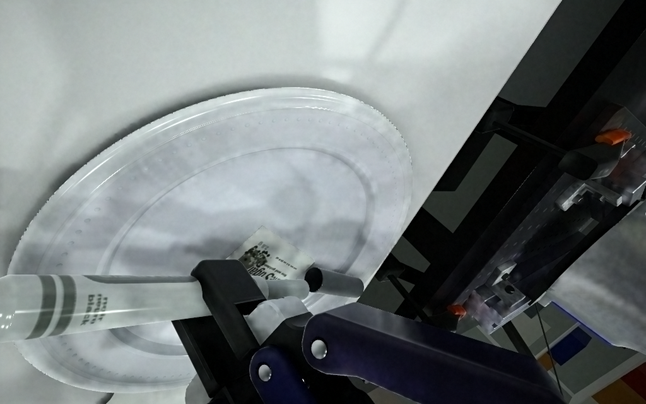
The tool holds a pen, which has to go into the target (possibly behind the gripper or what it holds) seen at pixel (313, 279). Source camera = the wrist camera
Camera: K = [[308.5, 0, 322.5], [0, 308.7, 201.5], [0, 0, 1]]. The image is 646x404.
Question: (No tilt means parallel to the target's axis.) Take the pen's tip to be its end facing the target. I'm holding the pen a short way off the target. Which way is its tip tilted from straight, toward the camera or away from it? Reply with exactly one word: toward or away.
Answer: away

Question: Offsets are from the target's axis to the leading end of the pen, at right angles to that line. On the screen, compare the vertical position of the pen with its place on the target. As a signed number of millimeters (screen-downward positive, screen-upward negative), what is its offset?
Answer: +6 mm

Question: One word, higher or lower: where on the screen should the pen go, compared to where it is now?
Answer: higher

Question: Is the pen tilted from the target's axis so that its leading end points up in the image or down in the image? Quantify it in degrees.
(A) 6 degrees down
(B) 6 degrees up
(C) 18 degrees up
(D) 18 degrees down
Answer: B

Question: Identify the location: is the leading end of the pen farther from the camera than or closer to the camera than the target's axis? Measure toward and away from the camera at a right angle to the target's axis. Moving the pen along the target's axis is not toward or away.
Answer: closer
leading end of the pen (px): [301, 289]
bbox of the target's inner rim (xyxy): [304, 267, 322, 291]
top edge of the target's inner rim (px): [315, 267]
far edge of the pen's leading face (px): [292, 288]
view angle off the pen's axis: 33 degrees
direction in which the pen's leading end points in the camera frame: [0.49, 0.21, 0.85]
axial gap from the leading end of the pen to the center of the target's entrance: 12 mm
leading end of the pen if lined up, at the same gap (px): [299, 276]
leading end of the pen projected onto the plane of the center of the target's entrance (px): [314, 291]
